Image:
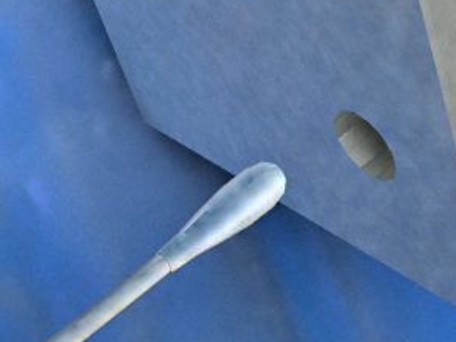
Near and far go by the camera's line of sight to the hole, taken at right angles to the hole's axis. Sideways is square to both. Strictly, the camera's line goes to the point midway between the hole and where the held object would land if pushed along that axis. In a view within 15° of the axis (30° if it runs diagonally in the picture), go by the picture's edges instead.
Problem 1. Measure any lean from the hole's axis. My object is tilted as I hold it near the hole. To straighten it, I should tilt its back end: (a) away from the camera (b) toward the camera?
a
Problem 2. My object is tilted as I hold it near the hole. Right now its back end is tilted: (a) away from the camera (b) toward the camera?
b
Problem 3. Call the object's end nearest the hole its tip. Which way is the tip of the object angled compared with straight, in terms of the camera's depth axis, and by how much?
Away from the camera, 3°
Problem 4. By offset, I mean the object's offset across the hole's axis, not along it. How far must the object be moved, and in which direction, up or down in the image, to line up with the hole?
3.2 mm down
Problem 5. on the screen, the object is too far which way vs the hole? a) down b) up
b
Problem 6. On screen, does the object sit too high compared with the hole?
Yes
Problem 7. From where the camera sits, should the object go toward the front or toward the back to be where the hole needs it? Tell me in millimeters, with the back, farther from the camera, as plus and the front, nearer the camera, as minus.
+4.9 mm
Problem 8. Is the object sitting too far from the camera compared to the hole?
No
